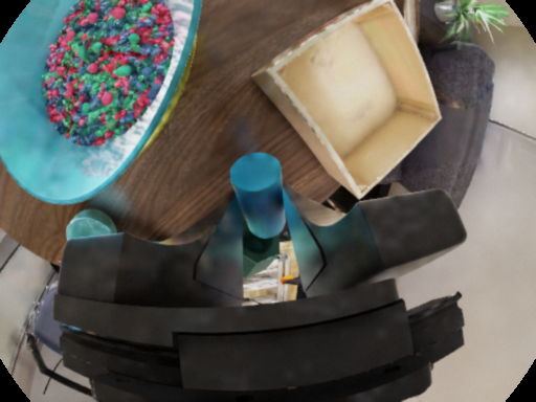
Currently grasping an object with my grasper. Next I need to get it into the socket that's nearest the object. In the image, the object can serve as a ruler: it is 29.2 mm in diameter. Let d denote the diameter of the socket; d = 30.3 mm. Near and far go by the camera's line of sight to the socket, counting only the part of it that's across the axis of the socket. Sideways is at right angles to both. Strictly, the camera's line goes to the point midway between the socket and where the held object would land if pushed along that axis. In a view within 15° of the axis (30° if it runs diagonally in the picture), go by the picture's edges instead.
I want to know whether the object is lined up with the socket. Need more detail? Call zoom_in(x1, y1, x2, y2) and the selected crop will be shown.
zoom_in(230, 130, 370, 270)
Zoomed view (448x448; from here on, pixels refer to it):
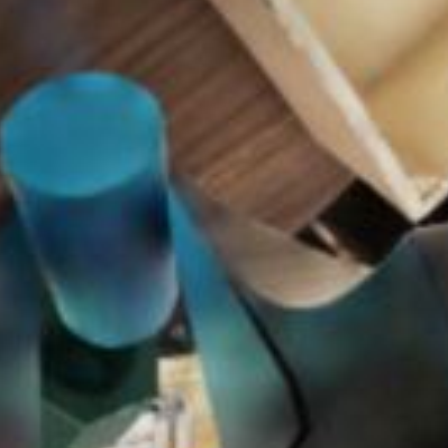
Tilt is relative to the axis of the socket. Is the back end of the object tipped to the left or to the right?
left
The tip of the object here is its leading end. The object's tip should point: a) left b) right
a
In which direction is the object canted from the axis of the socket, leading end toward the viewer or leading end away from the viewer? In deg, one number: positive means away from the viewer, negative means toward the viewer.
14
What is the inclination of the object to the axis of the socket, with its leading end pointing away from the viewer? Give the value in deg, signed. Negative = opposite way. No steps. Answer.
14
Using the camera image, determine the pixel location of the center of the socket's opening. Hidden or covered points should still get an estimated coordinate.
(85, 345)
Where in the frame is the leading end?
(117, 293)
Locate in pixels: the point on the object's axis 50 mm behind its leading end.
(87, 163)
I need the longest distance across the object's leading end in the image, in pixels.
120 px
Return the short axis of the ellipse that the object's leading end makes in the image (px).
103 px
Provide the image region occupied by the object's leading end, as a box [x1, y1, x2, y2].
[58, 243, 177, 347]
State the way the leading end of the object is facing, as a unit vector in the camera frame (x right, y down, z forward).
[0.10, 0.56, 0.82]
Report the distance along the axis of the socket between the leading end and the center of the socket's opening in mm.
29.6 mm
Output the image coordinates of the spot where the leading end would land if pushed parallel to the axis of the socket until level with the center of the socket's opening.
(85, 347)
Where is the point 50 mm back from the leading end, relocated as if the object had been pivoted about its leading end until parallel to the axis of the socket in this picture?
(195, 156)
